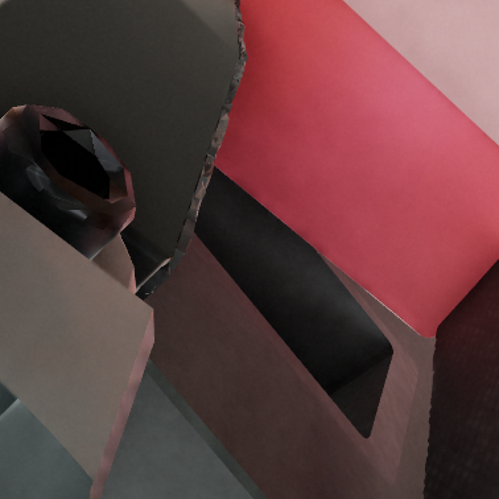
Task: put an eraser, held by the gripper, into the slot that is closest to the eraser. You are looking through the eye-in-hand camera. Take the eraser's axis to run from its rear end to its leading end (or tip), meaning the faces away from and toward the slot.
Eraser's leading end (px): [281, 208]
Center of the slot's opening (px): [254, 233]
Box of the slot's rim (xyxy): [74, 53, 395, 443]
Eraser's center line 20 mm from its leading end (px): [407, 68]
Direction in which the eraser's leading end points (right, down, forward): [-0.67, 0.74, 0.02]
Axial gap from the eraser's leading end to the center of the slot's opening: 0.0043 m
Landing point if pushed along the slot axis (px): [251, 230]
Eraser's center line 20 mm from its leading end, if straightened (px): [429, 97]
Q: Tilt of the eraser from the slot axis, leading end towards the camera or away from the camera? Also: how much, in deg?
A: Towards, 14.1°
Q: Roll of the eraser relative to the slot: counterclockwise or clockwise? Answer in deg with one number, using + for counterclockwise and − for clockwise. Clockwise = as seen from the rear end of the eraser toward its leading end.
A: +13.0
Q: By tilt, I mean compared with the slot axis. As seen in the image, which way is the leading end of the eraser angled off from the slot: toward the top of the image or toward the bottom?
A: bottom
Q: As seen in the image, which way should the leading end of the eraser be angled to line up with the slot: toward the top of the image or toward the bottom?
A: top
